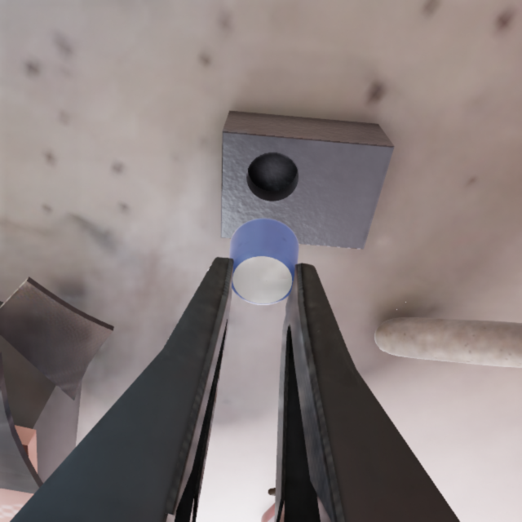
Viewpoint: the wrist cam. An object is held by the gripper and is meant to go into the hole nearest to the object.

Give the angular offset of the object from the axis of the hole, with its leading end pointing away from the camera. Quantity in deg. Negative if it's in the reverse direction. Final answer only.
+2.8

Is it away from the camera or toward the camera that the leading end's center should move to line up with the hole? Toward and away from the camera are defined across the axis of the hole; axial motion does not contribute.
away

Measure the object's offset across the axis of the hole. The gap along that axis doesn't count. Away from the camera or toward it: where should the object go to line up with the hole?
Away from it

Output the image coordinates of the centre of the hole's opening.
(272, 177)

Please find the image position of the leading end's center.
(264, 248)

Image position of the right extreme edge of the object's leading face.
(298, 249)

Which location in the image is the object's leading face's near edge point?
(264, 217)

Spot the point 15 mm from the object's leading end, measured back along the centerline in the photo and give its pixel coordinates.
(262, 279)

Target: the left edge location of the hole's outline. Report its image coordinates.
(246, 177)

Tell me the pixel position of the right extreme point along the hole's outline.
(298, 178)

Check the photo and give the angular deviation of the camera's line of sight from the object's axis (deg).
32.3°

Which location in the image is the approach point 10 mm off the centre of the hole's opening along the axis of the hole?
(272, 189)

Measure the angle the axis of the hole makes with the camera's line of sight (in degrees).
24.5°

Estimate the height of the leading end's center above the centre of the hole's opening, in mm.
52.8 mm

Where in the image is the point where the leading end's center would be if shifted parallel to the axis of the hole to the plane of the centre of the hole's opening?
(266, 172)

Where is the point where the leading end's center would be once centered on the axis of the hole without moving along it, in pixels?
(271, 255)
